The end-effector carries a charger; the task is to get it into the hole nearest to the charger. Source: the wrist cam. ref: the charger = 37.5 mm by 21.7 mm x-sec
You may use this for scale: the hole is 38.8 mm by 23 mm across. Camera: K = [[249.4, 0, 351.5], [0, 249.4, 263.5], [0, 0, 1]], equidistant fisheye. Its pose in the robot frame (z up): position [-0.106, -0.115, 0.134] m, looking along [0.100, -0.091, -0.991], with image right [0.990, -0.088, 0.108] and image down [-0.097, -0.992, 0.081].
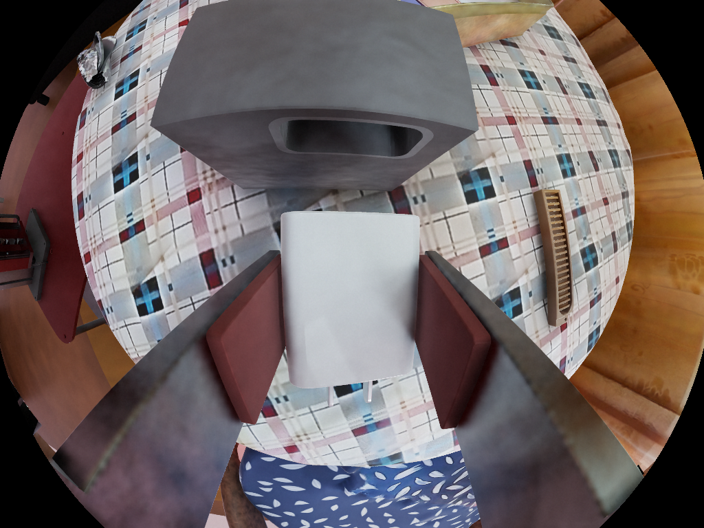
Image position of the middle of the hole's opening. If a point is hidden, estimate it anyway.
(350, 139)
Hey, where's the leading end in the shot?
(348, 215)
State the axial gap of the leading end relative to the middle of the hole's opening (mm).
22
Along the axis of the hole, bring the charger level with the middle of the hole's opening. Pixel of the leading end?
(350, 143)
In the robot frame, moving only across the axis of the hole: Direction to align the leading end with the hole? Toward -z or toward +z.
+z
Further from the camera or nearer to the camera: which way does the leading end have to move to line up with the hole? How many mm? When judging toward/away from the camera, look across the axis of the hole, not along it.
2 mm nearer
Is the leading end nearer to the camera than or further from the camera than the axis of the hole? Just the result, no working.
Further
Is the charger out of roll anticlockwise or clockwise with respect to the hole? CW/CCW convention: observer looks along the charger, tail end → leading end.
Clockwise
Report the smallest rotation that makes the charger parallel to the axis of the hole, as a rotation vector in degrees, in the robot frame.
[-1, 0, -1]
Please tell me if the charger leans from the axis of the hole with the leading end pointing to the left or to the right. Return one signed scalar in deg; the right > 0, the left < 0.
-1
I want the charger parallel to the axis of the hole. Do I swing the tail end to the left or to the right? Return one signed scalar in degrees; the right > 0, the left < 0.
-1
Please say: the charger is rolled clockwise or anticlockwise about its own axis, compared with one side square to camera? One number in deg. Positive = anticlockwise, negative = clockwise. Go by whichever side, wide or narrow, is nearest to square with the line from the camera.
-14
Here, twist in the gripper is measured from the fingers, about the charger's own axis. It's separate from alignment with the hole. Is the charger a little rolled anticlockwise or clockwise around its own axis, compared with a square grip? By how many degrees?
16 degrees clockwise
